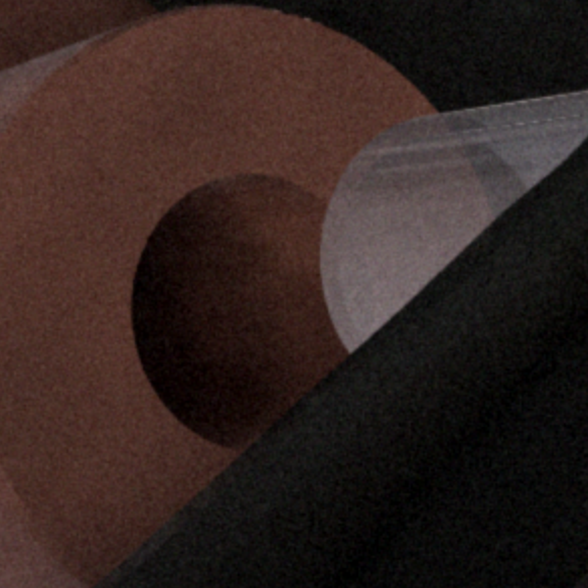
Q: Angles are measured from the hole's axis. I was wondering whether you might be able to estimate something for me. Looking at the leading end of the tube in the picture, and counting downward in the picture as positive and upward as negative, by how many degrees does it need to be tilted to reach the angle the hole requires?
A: +4°

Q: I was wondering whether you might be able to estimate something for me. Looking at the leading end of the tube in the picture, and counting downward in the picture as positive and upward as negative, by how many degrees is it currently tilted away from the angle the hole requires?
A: -4°

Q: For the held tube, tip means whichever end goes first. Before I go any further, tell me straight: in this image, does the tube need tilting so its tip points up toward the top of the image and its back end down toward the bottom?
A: No

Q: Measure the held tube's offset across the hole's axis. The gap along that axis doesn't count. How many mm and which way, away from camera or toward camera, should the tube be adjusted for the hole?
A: 2 mm away from the camera.
